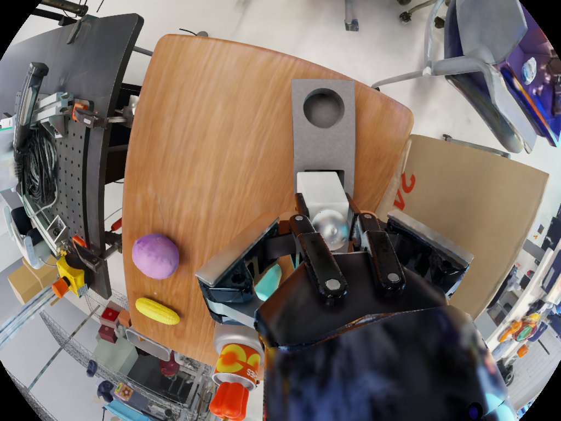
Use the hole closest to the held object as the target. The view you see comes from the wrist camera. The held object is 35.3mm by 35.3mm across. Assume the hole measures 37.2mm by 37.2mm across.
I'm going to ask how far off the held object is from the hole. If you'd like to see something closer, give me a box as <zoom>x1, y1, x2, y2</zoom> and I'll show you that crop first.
<zoom>270, 120, 400, 250</zoom>
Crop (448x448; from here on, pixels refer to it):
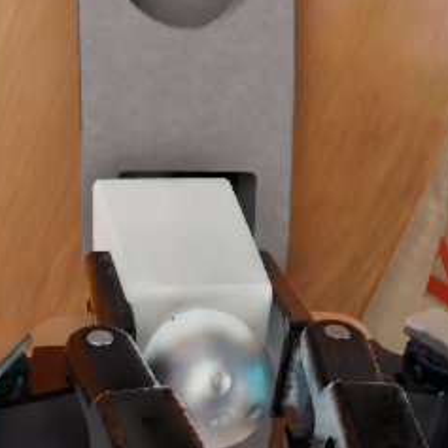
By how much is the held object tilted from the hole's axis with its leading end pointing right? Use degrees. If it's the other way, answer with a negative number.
-4
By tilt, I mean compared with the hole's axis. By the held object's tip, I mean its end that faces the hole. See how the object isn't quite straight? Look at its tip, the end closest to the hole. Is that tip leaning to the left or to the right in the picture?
Left
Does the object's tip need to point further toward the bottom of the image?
Yes
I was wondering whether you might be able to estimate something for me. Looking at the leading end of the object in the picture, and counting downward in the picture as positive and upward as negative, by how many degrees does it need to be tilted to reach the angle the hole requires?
+9°
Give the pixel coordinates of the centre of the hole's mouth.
(186, 239)
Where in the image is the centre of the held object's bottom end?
(159, 240)
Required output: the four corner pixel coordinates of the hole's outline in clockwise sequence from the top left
(117, 171), (256, 171), (250, 304), (117, 304)
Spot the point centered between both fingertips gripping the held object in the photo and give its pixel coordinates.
(176, 288)
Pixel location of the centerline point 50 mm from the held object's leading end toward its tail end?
(192, 336)
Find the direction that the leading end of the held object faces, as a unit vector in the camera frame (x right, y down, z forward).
[0.01, -0.48, 0.88]
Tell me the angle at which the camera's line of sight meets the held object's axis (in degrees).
25°
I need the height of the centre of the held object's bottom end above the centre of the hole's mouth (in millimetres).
4 mm
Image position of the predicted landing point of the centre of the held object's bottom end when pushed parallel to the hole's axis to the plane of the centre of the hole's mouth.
(158, 236)
